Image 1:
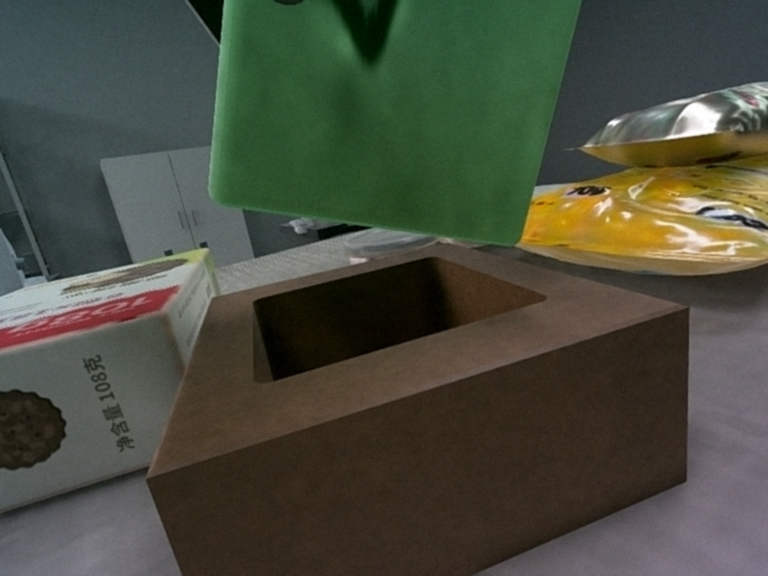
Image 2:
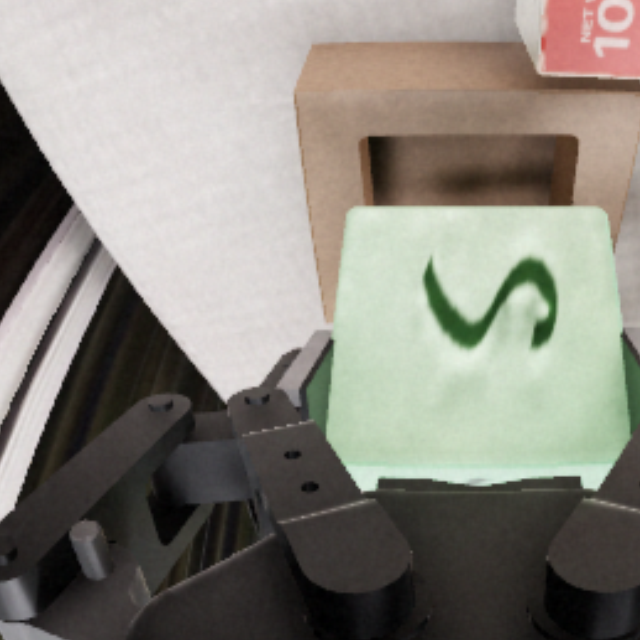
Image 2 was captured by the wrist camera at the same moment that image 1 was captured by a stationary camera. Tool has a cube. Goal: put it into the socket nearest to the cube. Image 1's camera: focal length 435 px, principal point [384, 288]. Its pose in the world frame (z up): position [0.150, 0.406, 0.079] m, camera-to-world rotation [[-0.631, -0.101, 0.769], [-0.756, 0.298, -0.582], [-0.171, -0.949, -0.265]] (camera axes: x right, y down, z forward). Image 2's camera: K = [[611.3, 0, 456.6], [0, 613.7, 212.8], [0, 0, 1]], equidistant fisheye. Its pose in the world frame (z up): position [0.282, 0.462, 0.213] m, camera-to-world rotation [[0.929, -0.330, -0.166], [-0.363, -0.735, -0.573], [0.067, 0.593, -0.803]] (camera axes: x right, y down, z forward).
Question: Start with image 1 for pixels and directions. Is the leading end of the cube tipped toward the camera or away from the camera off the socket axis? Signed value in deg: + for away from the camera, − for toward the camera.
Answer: -0.5
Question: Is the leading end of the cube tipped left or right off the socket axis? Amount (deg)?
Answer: Left, 20.1 degrees
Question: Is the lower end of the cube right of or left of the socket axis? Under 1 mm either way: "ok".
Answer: Left
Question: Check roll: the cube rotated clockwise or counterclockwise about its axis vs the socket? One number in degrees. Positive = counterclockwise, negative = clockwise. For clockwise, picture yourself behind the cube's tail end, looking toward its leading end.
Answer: 2.8
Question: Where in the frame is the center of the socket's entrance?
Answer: [374, 299]
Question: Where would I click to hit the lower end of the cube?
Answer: [346, 211]
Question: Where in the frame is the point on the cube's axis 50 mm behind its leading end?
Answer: [377, 11]
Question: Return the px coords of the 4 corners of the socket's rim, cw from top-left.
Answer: [252, 299], [434, 255], [558, 299], [253, 386]
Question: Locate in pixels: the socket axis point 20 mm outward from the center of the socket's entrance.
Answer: [361, 232]
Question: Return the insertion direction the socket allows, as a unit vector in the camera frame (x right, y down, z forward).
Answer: [0.17, 0.95, 0.26]
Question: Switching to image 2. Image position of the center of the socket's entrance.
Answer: [469, 222]
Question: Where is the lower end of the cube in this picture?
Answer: [478, 266]
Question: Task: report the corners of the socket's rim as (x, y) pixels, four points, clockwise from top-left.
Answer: [358, 136], [585, 134], [558, 292], [371, 297]
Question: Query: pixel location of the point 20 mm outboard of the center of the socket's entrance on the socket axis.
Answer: [474, 260]
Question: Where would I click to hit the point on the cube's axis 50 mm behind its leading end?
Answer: [479, 422]
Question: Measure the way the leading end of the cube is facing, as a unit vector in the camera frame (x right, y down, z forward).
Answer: [0.01, -0.83, 0.56]
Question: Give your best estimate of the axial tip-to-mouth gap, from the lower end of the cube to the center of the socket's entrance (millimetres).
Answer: 26.7 mm
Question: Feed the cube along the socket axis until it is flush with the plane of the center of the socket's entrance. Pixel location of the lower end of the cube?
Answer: [471, 215]
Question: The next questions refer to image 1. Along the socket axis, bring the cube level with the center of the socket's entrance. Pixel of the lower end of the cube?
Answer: [363, 301]
